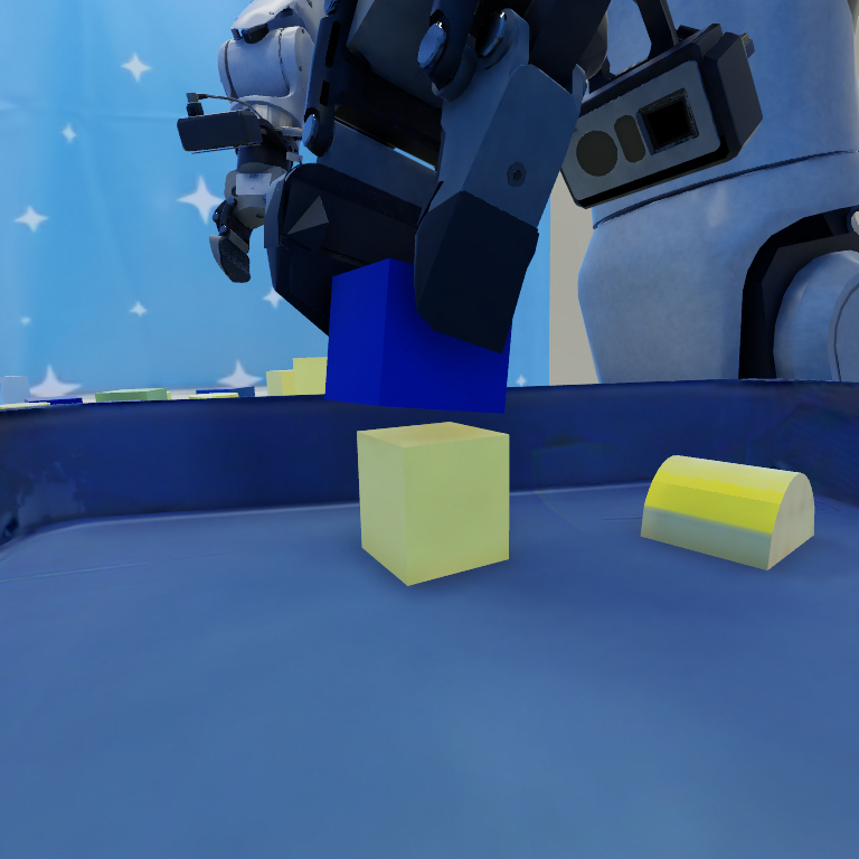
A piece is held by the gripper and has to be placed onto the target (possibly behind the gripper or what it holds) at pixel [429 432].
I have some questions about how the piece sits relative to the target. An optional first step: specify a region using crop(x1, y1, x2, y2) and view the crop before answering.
crop(260, 200, 550, 490)
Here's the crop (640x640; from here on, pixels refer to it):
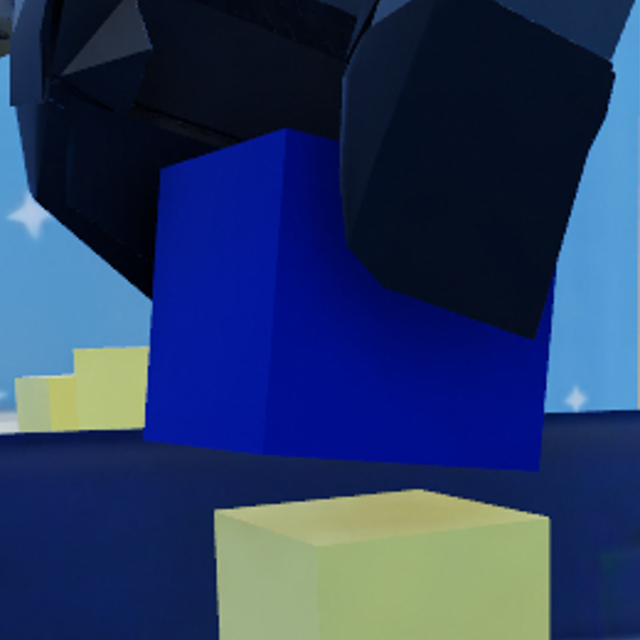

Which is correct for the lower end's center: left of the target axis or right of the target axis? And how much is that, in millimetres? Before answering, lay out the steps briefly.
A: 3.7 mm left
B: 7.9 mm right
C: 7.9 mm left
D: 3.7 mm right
Lower end at (340, 455), target at (374, 513)
Gap along the axis ≈ 6.6 mm
Pushed straight on, it lands at (341, 514)
Its miss has a component of 33.1 px left
Scale that way ≈ 8.86 px/mm
Offset = 33.1 / 8.86 = 3.7 mm
=> A

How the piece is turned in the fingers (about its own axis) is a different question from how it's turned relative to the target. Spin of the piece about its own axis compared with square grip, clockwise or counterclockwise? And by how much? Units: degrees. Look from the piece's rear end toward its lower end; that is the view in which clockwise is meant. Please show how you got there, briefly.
Across its lower end, its midline runs from (197, 446) to (461, 463)
Square in the fingers, that would run from (198, 446) to (460, 463)
So it's rolled about 0°
=> 0°

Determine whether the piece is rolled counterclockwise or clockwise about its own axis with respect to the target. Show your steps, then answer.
Across its lower end, its midline runs from (197, 446) to (461, 463)
Matched to the target, that would run from (190, 445) to (470, 464)
So it's rolled about 6° counterclockwise
=> Counterclockwise

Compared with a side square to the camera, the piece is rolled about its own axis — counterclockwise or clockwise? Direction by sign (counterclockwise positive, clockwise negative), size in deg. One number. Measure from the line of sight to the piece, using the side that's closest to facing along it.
34

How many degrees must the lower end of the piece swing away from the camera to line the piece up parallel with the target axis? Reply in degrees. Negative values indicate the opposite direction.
5

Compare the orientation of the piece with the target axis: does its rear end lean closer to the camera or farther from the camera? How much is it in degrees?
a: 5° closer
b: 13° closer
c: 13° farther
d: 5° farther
d

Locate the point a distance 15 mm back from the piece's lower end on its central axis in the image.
(350, 320)

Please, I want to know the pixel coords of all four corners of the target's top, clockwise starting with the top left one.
(211, 510), (419, 489), (551, 516), (315, 544)

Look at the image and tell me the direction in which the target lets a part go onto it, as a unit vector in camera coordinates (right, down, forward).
[0.02, 0.99, 0.15]

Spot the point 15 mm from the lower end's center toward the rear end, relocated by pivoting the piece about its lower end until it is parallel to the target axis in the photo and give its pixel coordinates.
(336, 319)
